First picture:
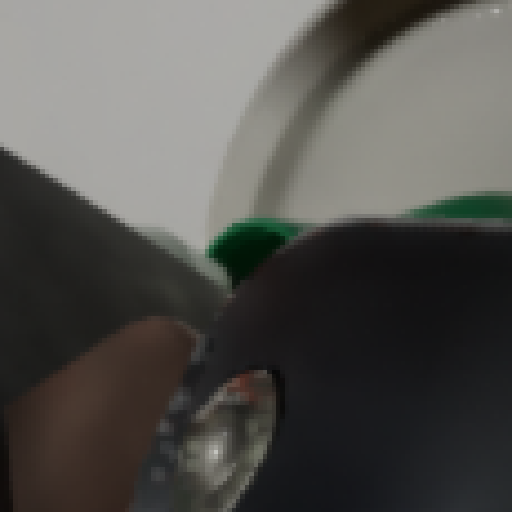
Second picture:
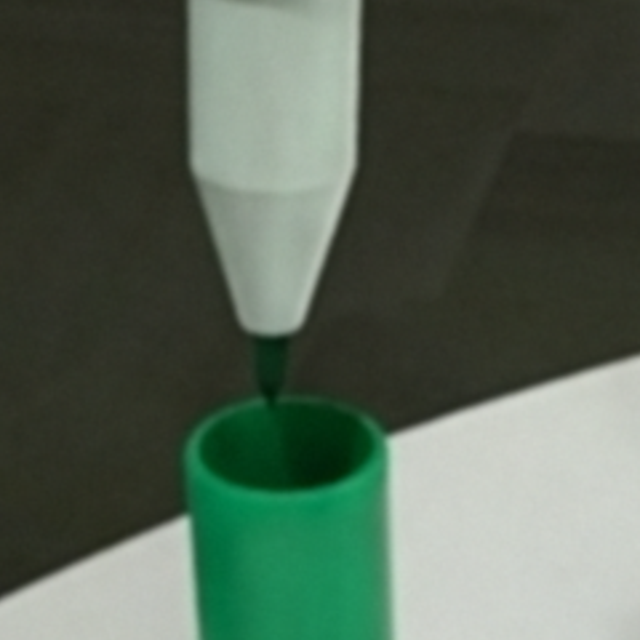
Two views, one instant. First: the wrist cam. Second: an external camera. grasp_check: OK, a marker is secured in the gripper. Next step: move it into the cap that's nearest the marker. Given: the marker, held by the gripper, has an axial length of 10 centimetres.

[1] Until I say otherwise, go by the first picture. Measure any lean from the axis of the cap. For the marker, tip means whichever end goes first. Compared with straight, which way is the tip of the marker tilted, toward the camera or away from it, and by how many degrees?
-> Away from the camera, 4°
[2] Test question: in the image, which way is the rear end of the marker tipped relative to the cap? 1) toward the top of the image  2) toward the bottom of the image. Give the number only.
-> 2
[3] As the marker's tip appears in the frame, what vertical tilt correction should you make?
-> Tip tilted down
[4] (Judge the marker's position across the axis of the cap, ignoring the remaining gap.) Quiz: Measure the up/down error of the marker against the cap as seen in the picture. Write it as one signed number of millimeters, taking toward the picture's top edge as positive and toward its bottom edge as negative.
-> +0.7 mm
